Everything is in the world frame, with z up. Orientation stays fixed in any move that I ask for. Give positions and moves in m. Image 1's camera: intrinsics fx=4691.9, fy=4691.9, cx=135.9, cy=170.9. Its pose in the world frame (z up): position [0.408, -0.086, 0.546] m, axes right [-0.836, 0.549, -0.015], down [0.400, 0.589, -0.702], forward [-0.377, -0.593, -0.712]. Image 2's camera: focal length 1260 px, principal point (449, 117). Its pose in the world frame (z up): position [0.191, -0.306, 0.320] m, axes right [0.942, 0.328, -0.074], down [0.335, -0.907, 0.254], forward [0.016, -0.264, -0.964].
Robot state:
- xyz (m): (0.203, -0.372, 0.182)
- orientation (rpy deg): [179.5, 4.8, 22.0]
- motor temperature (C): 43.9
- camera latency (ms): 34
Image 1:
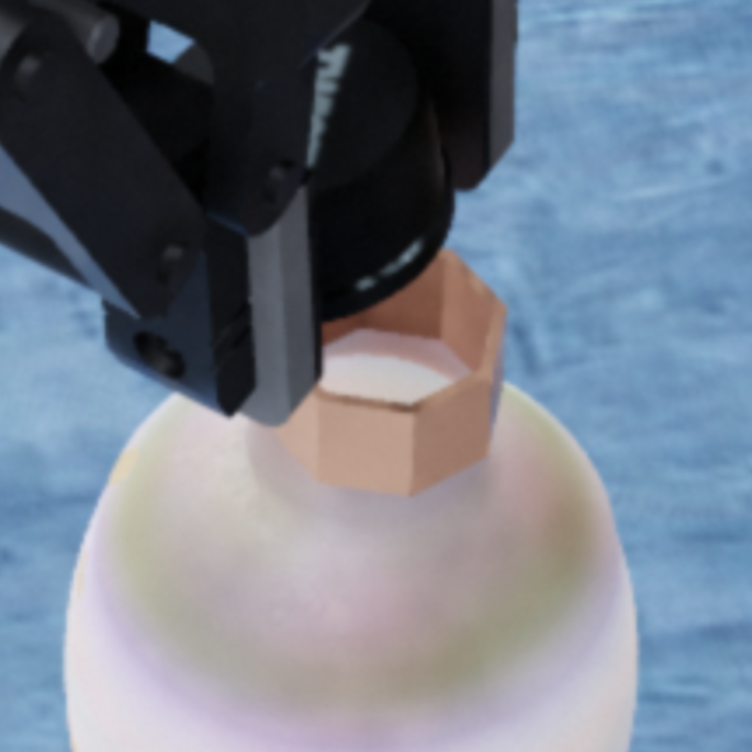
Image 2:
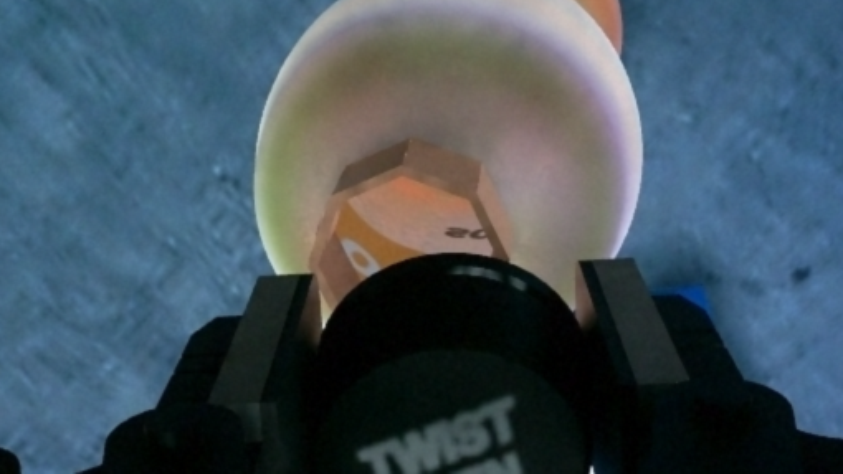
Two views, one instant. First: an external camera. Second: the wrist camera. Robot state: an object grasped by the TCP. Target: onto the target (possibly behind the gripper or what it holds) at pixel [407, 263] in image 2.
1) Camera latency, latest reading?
34 ms
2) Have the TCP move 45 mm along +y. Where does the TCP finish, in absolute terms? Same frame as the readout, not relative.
(0.203, -0.327, 0.182)
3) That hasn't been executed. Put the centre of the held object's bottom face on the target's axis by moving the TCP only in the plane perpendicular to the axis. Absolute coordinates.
(0.194, -0.369, 0.182)
